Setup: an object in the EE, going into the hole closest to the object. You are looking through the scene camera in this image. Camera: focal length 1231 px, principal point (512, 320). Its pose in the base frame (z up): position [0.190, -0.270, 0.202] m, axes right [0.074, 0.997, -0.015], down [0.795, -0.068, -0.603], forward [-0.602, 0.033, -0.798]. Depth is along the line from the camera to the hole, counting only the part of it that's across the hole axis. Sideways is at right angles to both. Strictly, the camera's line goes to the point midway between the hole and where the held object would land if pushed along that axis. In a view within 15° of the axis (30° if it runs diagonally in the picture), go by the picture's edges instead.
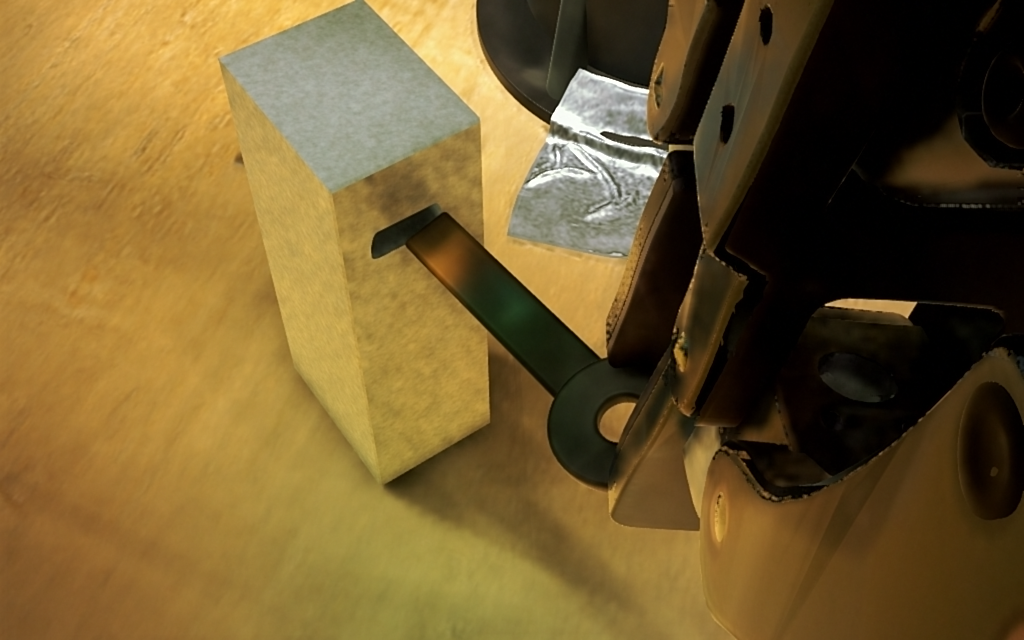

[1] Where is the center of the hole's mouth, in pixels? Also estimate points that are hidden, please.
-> (406, 230)

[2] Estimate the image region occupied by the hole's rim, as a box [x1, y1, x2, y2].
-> [371, 203, 442, 258]

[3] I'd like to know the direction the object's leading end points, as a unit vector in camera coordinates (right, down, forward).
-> [-0.60, -0.58, 0.55]

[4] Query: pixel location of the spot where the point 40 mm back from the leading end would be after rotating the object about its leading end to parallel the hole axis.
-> (588, 414)

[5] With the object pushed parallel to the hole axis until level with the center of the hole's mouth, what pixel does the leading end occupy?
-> (416, 218)

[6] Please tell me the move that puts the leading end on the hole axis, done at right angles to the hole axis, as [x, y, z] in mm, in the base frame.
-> [0.9, -1.6, -1.6]

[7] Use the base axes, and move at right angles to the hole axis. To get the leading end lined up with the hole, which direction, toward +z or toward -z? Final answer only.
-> -z

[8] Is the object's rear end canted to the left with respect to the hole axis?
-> no

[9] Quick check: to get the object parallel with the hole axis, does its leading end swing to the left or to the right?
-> right

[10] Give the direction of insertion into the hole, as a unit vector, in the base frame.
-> [-0.86, -0.51, 0.00]

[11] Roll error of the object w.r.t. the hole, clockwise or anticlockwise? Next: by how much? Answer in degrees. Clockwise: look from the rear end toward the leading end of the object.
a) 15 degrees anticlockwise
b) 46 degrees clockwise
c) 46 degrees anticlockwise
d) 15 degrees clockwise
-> a

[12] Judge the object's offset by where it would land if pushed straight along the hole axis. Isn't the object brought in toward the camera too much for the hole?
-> Yes

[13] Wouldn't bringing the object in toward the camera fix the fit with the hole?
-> No

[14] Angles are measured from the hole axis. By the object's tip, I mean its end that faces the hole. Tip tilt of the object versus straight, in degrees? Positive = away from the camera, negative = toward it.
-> +3°

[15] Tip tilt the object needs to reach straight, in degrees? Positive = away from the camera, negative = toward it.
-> -3°
